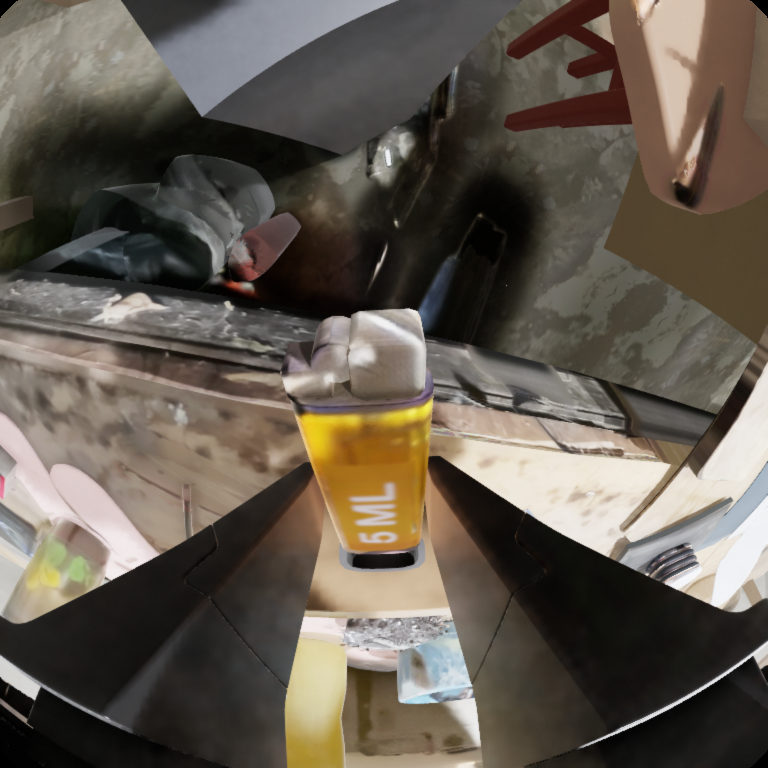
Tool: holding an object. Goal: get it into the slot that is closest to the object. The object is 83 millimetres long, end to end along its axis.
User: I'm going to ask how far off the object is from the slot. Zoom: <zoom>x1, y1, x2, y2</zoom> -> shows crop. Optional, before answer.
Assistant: <zoom>150, 300, 460, 610</zoom>
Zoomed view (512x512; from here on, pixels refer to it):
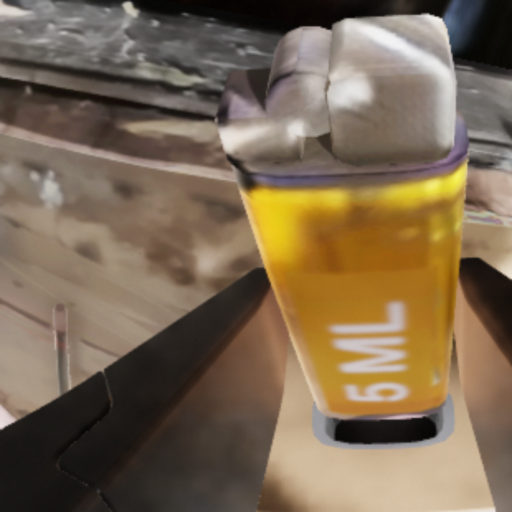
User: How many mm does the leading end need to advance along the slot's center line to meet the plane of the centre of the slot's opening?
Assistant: Hard to tell from nearly end-on: probably 15 to 31 mm. A side view would help.
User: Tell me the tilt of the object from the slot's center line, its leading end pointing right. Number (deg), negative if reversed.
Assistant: 1.3
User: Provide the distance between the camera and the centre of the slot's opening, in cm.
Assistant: 14.4 cm
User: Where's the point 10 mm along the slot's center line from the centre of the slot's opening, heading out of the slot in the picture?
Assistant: (381, 405)
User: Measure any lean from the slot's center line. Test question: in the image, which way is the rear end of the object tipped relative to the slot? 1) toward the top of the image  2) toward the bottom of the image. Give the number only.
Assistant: 1
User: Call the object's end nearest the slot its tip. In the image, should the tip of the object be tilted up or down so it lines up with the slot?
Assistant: up
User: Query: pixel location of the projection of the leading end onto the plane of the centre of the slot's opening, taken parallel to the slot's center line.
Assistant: (384, 416)
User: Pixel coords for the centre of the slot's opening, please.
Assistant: (383, 416)
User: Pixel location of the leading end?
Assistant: (381, 395)
